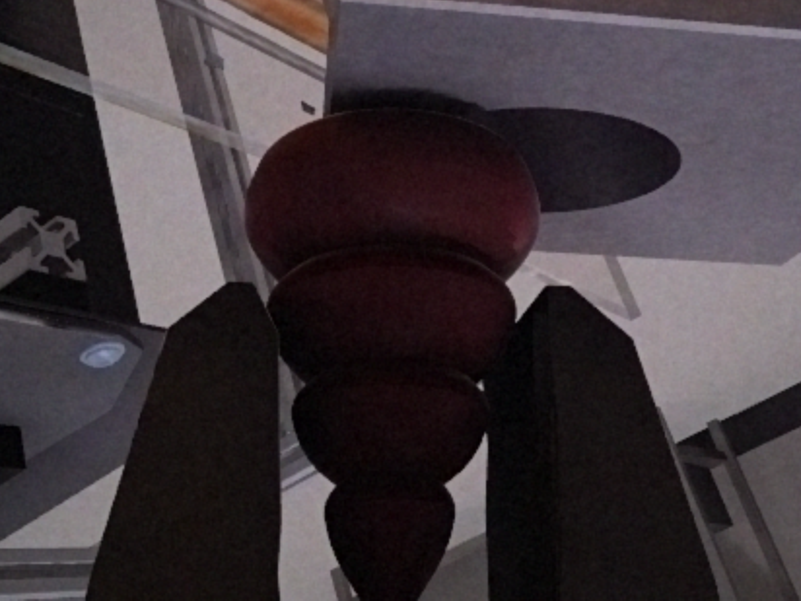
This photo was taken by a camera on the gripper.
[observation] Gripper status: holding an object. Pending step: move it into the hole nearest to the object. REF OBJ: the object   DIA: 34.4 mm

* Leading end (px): (393, 163)
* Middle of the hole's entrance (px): (533, 166)
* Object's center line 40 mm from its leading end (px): (390, 502)
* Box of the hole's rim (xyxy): [388, 107, 681, 212]
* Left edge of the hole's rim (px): (388, 163)
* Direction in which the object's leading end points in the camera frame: [-0.02, -0.86, 0.50]
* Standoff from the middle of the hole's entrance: 2.8 mm
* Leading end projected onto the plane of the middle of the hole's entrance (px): (394, 141)
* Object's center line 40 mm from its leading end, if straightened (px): (378, 511)

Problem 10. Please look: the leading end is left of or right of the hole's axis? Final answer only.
Left

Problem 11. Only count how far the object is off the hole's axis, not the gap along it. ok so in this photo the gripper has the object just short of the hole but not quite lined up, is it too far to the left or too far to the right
too far to the left

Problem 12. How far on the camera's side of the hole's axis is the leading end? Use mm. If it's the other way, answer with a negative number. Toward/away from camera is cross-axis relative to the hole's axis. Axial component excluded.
7.4

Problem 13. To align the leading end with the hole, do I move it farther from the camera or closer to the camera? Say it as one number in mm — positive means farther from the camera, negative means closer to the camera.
7.4

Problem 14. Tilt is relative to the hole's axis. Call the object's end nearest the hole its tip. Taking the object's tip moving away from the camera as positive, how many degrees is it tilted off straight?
8°

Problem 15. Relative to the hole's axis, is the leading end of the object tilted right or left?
Left

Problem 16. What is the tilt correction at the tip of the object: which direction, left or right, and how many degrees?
Right, 2°
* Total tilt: 8°
